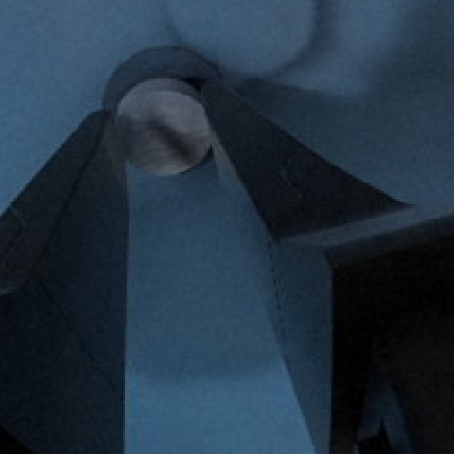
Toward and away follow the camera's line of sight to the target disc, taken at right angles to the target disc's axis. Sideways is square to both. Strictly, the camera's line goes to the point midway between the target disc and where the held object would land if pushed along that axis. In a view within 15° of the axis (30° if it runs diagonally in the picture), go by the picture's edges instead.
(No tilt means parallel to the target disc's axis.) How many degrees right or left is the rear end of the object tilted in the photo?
16° right.
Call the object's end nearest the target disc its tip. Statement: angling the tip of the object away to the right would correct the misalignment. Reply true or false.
true
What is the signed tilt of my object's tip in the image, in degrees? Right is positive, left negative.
-16°
